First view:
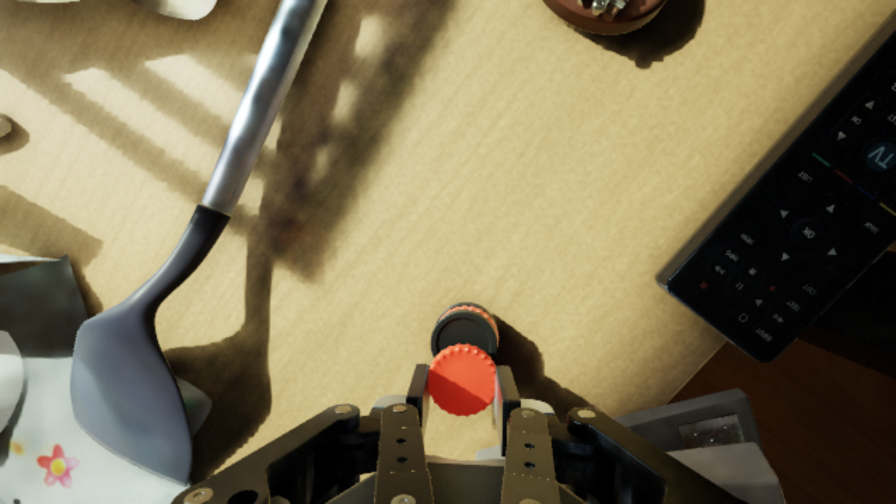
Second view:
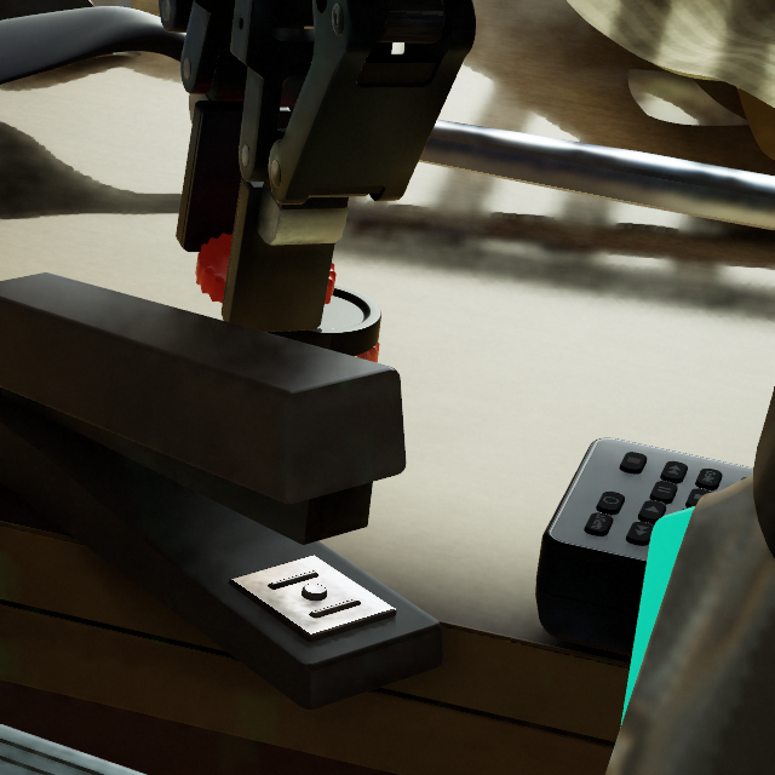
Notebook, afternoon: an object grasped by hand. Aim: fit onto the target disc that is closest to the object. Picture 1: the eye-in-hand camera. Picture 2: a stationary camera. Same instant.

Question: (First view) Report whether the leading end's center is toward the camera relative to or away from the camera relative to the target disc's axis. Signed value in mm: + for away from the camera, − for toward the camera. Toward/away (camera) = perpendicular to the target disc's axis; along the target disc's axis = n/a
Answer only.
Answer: +12.4

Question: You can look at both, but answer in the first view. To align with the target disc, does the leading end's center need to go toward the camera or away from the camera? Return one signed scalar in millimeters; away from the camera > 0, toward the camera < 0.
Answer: -12.4

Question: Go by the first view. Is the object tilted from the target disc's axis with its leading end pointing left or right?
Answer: left

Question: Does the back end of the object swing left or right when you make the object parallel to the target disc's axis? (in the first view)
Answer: left
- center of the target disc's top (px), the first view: (463, 345)
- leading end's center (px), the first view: (462, 377)
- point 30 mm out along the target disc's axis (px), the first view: (455, 369)
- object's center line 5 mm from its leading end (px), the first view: (462, 381)
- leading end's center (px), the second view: (263, 286)
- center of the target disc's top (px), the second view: (313, 306)
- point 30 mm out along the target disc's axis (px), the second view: (326, 185)
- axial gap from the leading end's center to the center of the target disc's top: 5.7 mm
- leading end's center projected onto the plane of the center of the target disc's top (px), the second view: (261, 309)
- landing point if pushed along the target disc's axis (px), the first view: (464, 372)
